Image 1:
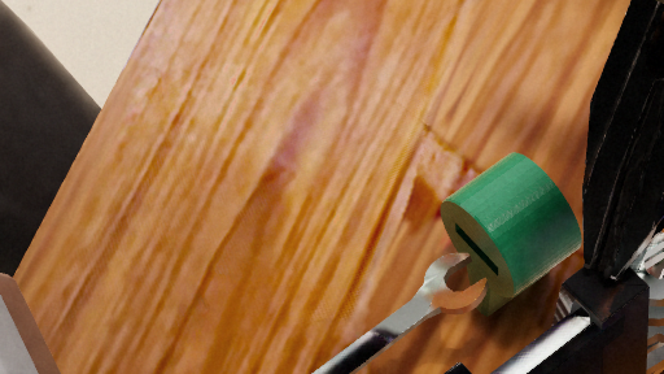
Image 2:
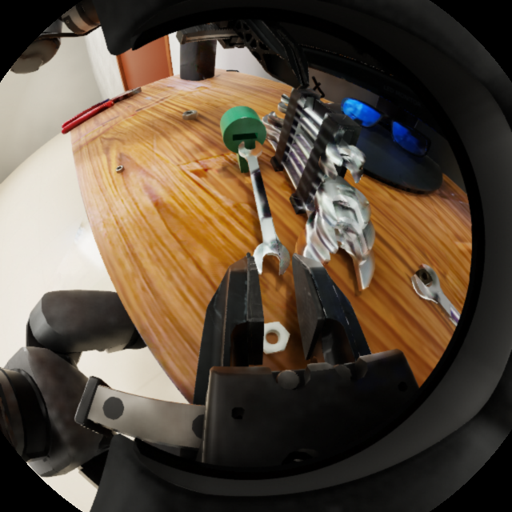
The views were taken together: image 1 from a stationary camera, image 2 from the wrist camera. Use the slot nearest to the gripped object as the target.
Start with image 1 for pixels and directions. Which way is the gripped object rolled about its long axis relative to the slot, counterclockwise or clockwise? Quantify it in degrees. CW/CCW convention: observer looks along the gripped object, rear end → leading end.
3 deg counterclockwise
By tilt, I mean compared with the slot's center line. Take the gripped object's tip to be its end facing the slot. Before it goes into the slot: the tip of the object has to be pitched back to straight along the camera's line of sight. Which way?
Away from the lens
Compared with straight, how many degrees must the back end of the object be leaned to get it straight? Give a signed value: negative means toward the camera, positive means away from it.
-9°
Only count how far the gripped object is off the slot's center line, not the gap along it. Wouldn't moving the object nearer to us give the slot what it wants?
Yes
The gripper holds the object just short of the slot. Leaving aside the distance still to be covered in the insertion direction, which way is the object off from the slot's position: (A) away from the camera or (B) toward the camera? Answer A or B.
A
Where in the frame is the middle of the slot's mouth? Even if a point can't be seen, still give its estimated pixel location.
(476, 249)
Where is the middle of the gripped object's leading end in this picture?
(479, 267)
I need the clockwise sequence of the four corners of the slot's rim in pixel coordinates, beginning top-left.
(455, 222), (498, 267), (498, 276), (455, 231)
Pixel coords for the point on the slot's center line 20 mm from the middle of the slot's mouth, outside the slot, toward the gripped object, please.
(419, 290)
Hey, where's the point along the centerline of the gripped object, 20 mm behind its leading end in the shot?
(419, 310)
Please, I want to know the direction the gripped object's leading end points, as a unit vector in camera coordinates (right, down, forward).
[0.81, -0.58, 0.11]
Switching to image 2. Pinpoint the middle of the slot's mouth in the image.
(245, 136)
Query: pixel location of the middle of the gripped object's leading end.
(249, 142)
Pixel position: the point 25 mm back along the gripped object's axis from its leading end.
(254, 165)
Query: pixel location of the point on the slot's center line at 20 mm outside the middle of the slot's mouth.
(250, 150)
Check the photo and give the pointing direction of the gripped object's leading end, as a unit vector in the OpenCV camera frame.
[-0.15, -0.93, 0.34]
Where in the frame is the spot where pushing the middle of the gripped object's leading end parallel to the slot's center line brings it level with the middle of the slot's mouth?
(248, 141)
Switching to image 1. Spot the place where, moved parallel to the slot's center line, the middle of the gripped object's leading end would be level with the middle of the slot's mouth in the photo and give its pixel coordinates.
(483, 264)
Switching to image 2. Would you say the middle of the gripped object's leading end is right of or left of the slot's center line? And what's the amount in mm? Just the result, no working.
1 mm right
